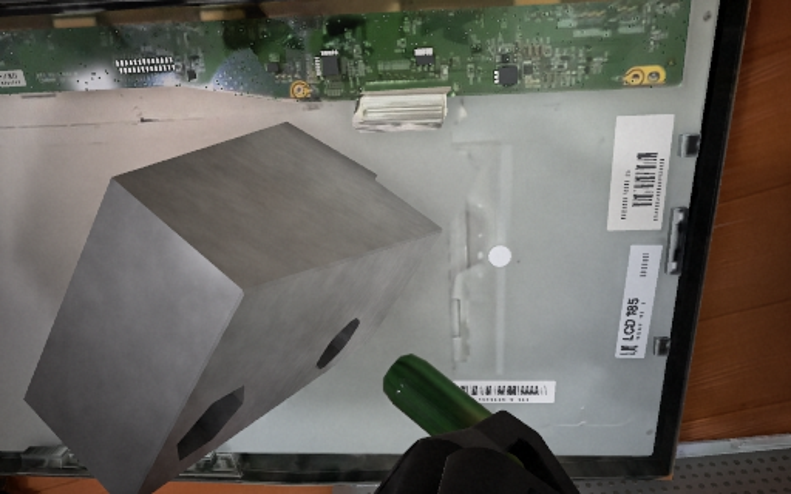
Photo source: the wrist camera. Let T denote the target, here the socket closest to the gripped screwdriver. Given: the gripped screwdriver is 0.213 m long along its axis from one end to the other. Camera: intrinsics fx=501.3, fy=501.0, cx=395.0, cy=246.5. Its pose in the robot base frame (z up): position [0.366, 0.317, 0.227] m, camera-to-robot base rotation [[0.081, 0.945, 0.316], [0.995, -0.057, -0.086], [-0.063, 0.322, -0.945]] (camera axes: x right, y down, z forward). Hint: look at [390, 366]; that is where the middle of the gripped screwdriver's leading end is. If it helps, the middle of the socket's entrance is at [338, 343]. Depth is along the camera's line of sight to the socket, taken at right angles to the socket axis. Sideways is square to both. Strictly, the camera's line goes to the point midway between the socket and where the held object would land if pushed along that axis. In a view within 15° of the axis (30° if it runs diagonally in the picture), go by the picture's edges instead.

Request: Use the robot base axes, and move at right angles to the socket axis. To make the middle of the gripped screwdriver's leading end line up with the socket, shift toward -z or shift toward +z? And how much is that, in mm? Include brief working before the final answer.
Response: Move toward the bottom of the picture ≈ 5.2 mm, along [0.60, -0.65, 0.47]
Move further from the camera ≈ -2.7 mm, along [0.59, -0.04, -0.80]
z: 5.2 × 0.47 + -2.7 × -0.8 = 4.6 mm
Final answer: 4.6 mm +z
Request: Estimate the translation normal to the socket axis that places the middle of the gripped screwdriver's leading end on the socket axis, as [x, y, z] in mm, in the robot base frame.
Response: [1.5, -3.3, 4.6]
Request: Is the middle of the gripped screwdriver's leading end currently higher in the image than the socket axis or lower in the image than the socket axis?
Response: Higher
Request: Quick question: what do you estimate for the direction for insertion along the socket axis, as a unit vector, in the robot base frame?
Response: [-0.54, -0.76, -0.36]
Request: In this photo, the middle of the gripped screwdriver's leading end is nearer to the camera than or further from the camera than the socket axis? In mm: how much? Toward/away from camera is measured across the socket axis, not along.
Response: Unclear from this view: probably between 2.0 mm nearer and 8.0 mm further. A closer look or another angle would help.
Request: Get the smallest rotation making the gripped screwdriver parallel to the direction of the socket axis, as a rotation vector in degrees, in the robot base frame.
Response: [1, -1, 0]
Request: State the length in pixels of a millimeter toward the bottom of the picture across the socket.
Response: 3.1
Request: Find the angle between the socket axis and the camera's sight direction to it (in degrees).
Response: 78
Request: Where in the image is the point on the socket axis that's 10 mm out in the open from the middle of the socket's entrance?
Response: [361, 363]
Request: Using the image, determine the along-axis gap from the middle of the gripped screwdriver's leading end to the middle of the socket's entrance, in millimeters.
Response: 17.8
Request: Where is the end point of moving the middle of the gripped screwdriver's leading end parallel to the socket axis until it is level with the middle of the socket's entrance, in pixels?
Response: [349, 332]
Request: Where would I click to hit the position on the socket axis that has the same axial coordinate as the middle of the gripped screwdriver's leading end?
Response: [379, 378]
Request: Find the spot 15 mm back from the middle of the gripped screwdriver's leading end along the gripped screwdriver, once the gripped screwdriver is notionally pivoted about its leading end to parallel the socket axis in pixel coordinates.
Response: [426, 396]
